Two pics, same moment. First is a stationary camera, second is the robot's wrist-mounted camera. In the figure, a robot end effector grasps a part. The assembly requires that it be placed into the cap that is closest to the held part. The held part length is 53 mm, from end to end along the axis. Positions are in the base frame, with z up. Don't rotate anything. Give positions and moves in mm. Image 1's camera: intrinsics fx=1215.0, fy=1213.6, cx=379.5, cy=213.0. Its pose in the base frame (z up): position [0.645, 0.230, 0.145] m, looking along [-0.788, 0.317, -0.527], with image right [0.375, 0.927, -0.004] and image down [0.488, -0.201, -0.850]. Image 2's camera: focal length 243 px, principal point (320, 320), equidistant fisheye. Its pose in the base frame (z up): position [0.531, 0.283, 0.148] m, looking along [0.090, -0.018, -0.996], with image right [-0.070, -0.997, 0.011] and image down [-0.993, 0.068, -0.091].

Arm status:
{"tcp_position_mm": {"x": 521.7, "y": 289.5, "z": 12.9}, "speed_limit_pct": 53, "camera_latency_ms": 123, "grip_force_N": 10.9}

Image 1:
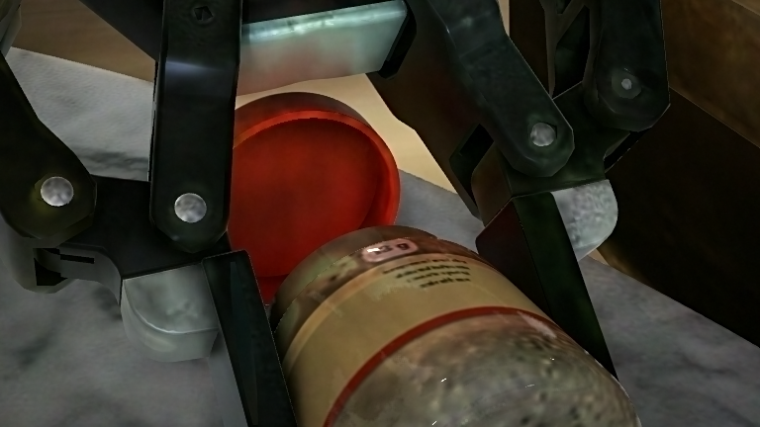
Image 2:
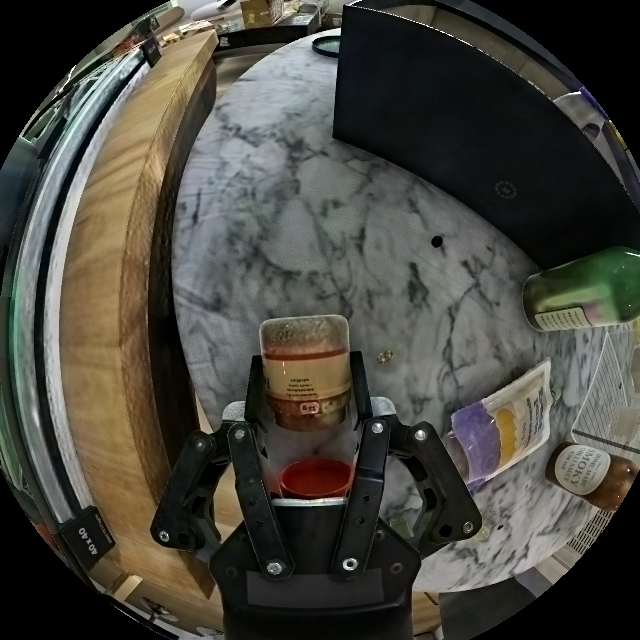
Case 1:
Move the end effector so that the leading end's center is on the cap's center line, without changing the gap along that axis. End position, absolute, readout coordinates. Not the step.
{"x": 521.7, "y": 288.7, "z": 16.3}
